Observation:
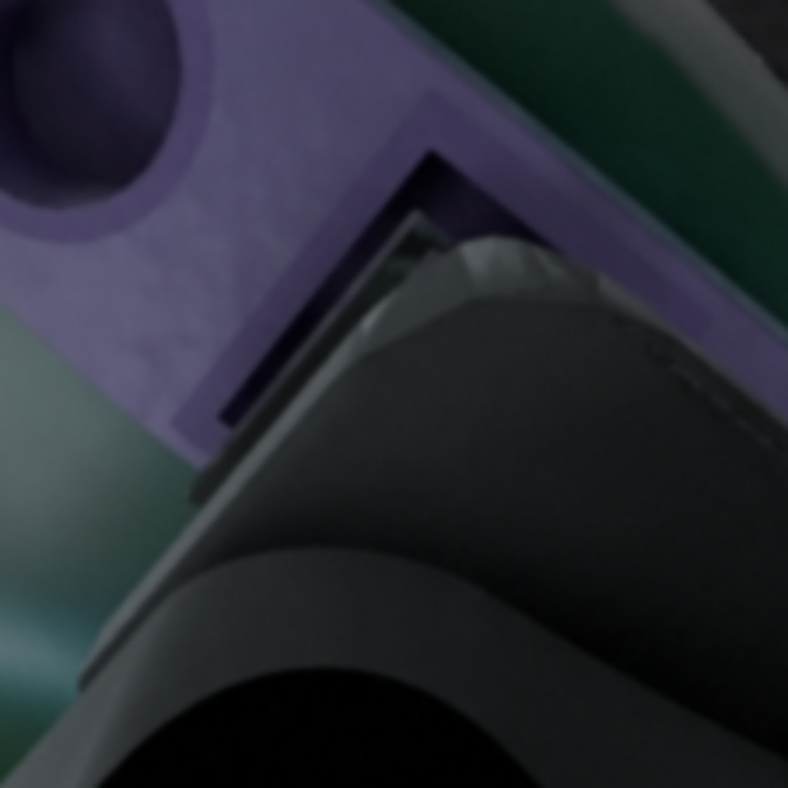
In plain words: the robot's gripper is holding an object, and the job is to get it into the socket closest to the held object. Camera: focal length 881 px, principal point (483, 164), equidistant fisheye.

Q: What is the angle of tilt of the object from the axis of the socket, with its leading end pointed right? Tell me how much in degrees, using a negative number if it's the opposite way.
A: -13.8

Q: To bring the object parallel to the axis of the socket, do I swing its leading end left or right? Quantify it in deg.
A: Right, 13.8°

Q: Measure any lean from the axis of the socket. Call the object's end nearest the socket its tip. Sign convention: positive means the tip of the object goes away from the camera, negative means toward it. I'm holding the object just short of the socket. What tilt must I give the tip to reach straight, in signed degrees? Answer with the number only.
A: 3.5

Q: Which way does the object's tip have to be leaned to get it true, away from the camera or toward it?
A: Away

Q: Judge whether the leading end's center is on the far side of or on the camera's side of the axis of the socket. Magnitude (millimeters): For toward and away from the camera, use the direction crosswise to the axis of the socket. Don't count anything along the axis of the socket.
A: Far side, 5.3 mm

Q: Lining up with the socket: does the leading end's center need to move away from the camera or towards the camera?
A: Towards

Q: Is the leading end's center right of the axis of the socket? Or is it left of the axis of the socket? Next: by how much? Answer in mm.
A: Left, 1.3 mm

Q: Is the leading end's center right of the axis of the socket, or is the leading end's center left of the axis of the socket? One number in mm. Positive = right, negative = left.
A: -1.3

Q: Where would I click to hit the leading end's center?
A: (410, 433)

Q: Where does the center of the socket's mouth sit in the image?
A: (431, 381)

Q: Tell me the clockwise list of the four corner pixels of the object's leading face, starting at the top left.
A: (414, 208), (632, 370), (410, 606), (187, 485)

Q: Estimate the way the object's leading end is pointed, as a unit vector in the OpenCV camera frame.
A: [-0.21, -0.24, 0.95]

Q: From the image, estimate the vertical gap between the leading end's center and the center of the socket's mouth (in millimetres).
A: 8.0 mm

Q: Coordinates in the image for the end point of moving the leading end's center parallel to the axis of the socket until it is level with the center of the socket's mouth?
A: (415, 411)
